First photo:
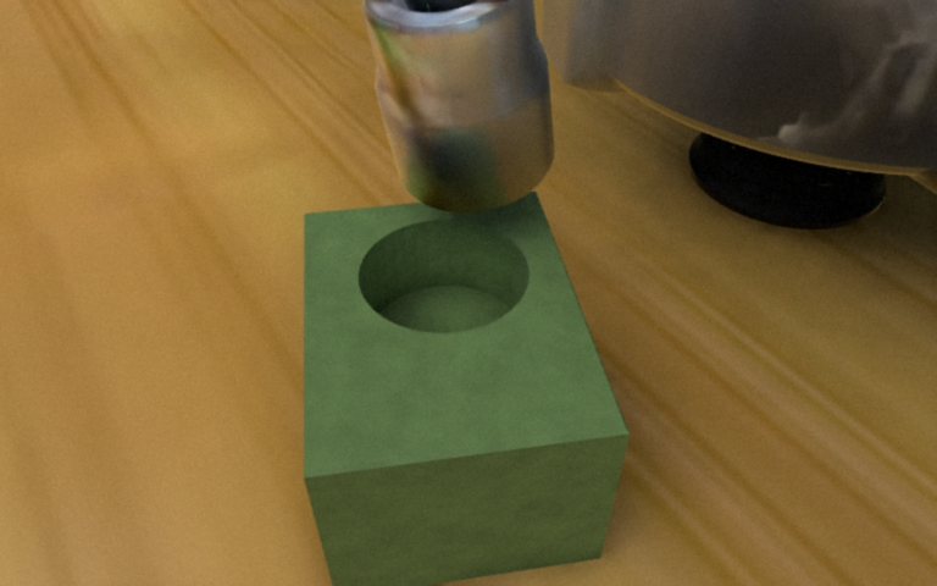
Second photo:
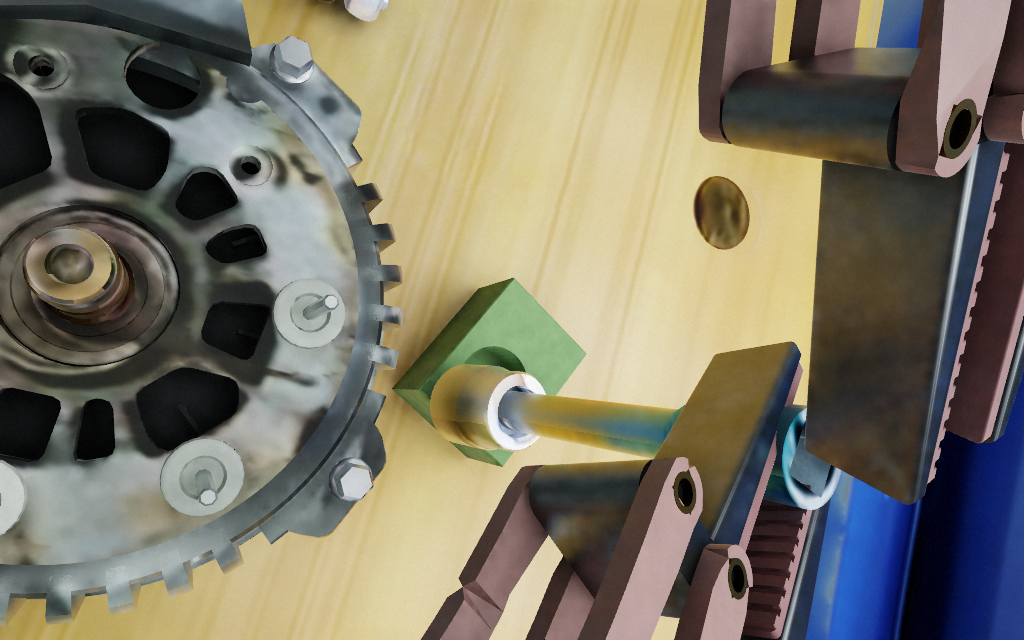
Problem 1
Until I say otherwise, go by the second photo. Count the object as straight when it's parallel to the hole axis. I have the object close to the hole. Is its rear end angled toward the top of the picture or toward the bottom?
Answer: Bottom
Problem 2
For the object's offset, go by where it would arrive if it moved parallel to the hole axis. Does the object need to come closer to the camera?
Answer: No.
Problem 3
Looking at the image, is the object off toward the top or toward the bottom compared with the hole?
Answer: It's off toward the bottom of the image.
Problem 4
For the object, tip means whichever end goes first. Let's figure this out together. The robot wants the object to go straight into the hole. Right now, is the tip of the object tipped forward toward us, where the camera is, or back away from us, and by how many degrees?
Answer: Forward toward us, 10 degrees.
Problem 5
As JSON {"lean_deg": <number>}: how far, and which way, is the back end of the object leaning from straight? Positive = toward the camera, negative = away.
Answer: {"lean_deg": -10}
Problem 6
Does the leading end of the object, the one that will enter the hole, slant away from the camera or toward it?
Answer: toward
